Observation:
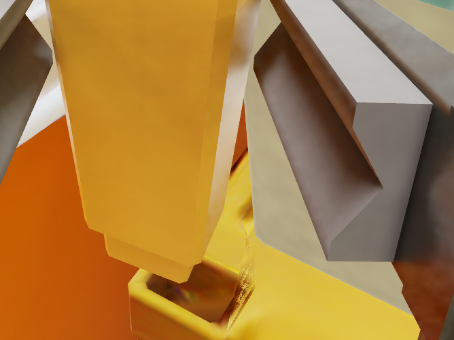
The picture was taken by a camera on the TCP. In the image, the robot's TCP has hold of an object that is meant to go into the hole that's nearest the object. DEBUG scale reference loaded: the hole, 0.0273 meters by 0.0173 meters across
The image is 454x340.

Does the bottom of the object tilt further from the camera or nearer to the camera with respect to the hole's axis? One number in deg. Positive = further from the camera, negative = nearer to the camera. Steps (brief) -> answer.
If it were straight, the object would be seen about 35° from end-on
It's seen about 27° from end-on
Its rear end leans 35 - 27 = 8° nearer to the camera, so its bottom points further from the camera
Final answer: 8
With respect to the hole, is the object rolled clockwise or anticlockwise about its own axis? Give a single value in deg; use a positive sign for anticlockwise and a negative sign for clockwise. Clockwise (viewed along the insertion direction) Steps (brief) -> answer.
Across its bottom, its midline runs from (115, 231) to (195, 262)
Matched to the hole, that would run from (118, 226) to (192, 268)
So it's rolled about 9° anticlockwise
Final answer: 9
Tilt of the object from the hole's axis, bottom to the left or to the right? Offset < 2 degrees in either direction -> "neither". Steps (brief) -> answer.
Bottom at (154, 247)
50 mm back along its center line: (155, 147)
If it were straight, that would be at (154, 125)
The difference has a component of 2.2 px to the right
At about 4.24 px/mm, that's 2.2 / 4.24 = 0.5 mm
Its rear end leans asin(0.5 / 50) = 1° that way, so its bottom points to the left
Final answer: neither
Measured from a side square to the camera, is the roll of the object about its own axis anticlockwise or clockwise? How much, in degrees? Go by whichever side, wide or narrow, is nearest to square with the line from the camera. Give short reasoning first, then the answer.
Across its bottom, its midline runs from (115, 231) to (195, 262)
Square to the camera, that would run from (111, 247) to (198, 246)
So it's rolled about 23° clockwise
Final answer: Clockwise, 23 degrees
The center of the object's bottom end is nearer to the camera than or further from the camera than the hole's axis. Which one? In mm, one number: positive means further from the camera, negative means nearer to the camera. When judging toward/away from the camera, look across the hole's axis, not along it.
-0.6
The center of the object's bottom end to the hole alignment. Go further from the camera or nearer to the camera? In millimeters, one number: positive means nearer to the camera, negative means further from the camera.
-0.6
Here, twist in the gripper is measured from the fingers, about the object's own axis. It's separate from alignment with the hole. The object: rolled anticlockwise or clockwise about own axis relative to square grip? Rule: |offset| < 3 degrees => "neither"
Clockwise
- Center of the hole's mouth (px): (191, 286)
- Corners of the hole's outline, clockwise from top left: (170, 249), (241, 285), (215, 326), (142, 286)
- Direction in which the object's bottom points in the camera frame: [-0.05, 0.58, 0.81]
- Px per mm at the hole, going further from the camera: 2.7
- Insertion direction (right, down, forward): [-0.04, 0.69, 0.72]
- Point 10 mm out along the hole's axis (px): (193, 268)
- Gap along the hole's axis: 21.9 mm
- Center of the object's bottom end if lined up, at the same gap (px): (194, 246)
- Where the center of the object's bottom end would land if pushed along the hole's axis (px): (154, 286)
